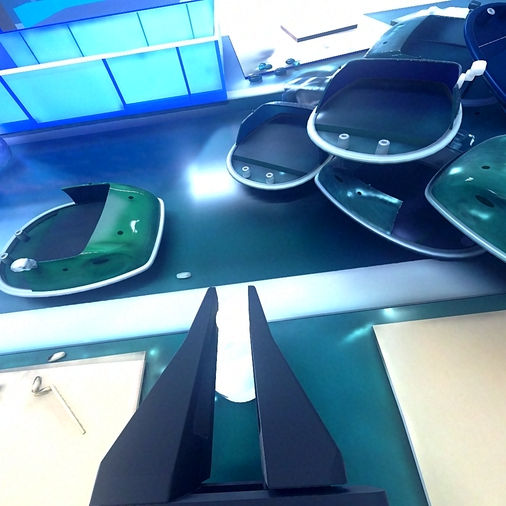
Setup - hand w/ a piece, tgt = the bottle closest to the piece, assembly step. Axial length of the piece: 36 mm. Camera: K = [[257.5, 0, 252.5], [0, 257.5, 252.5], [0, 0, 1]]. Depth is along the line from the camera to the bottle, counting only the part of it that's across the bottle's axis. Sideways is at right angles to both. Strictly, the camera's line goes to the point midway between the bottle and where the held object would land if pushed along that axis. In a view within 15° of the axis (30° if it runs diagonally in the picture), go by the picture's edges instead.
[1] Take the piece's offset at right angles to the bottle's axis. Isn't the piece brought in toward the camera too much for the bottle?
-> No
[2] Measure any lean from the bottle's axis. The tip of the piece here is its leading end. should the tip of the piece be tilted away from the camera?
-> no
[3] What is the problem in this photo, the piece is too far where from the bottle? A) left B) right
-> B
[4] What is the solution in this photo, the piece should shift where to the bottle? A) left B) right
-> A
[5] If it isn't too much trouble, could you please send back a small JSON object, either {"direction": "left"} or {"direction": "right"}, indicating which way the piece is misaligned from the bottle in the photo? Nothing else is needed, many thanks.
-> {"direction": "right"}
